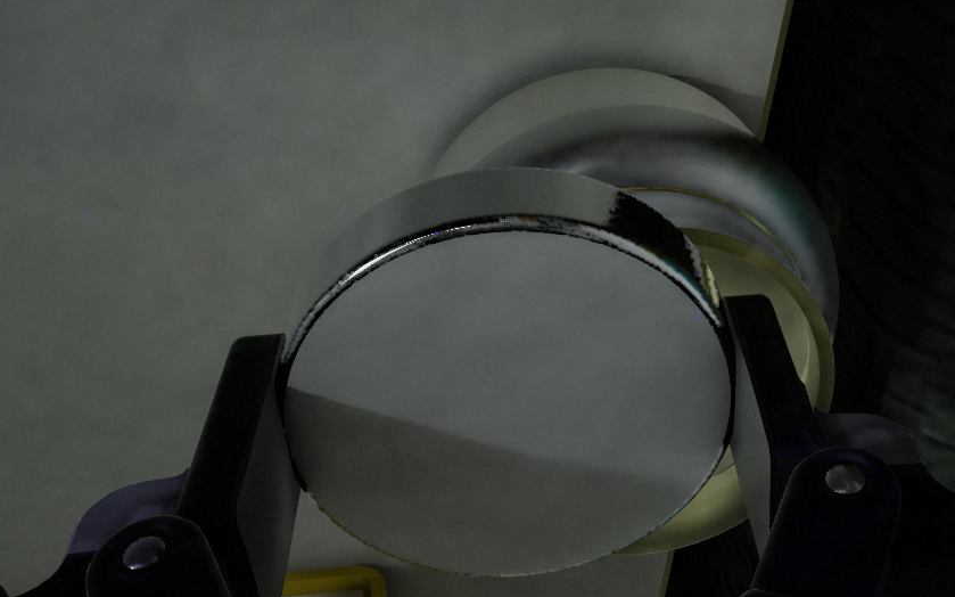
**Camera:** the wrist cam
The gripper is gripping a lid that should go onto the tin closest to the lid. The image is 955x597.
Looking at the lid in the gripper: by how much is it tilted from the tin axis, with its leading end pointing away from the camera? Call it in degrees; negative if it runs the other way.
-6

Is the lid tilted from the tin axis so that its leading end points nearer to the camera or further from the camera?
Nearer

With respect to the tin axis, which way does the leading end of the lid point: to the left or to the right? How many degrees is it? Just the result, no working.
5° right

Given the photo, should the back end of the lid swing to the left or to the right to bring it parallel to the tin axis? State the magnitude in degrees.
5° right

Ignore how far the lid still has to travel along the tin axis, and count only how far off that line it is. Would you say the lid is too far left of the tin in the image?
Yes

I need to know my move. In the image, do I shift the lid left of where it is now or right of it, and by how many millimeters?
Right of it, 19.2 mm

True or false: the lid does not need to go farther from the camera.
False

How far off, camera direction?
18.4 mm too close to the camera.
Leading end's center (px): (512, 354)
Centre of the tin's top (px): (653, 403)
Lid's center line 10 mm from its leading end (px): (512, 399)
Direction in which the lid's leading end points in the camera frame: [-0.12, -0.48, 0.87]
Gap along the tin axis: 5.6 mm
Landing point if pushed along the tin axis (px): (509, 334)
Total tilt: 8°
